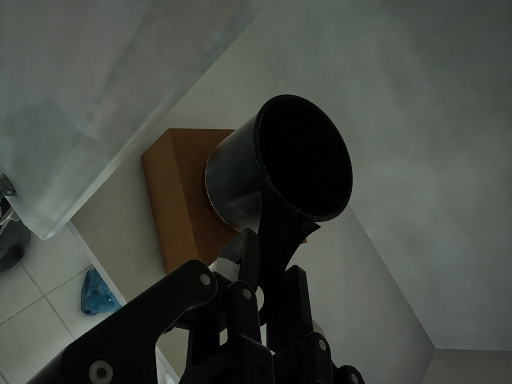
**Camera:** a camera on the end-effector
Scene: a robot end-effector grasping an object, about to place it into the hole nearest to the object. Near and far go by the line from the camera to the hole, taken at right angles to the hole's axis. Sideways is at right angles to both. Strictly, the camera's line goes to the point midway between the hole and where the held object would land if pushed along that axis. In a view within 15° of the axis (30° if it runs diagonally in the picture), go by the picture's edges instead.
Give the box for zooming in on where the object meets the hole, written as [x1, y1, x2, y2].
[60, 70, 320, 330]
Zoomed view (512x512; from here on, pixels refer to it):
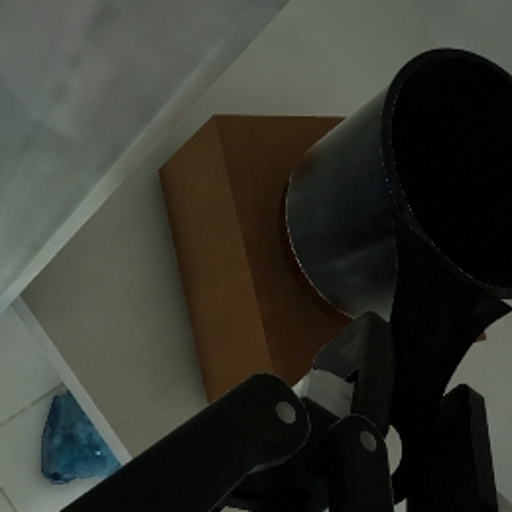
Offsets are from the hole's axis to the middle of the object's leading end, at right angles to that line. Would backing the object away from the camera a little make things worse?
No
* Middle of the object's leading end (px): (369, 229)
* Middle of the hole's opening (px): (360, 236)
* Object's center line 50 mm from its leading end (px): (465, 180)
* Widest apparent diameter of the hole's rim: 187 px
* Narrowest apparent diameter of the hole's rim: 144 px
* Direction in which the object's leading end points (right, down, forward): [-0.59, 0.28, 0.75]
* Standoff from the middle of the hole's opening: 25.4 mm
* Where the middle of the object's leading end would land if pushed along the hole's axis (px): (331, 248)
